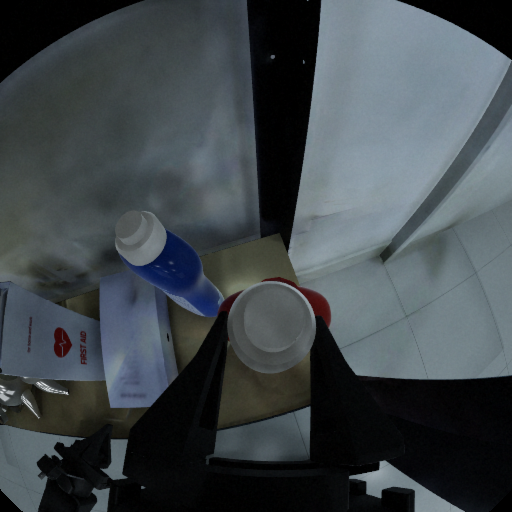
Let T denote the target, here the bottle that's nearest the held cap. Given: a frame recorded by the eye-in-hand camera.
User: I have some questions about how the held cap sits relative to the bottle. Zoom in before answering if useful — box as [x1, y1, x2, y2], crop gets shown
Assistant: [190, 240, 420, 470]
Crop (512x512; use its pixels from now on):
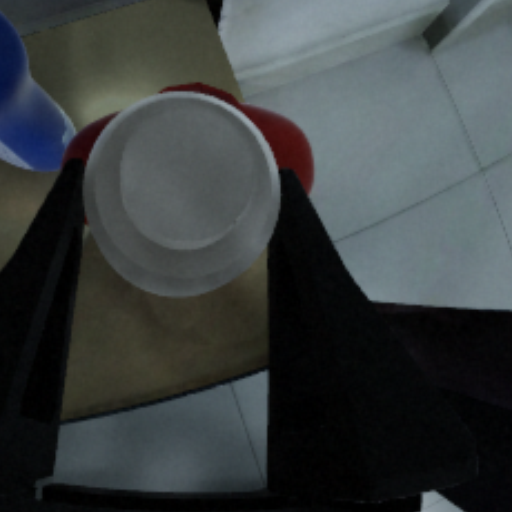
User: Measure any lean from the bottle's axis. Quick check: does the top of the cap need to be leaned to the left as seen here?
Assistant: Yes.
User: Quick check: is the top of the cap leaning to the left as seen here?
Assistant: No.
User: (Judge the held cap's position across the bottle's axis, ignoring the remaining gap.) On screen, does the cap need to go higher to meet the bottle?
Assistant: Yes
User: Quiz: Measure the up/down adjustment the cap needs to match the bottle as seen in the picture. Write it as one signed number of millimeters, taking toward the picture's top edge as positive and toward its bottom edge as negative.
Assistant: +20.6 mm
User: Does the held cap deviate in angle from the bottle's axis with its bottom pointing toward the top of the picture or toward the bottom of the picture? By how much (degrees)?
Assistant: 4 degrees down
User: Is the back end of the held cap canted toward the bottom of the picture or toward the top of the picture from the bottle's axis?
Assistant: Up
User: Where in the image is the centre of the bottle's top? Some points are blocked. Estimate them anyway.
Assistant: (193, 145)
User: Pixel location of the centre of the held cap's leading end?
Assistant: (178, 203)
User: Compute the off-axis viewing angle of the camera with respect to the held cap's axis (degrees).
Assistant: 11
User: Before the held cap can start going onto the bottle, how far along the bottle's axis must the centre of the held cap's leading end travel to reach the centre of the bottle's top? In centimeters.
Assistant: Hard to tell from nearly end-on: roughly 1.80 to 3.60 cm. A look from the side would help.
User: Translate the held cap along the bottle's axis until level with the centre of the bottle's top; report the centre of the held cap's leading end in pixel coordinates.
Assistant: (176, 212)
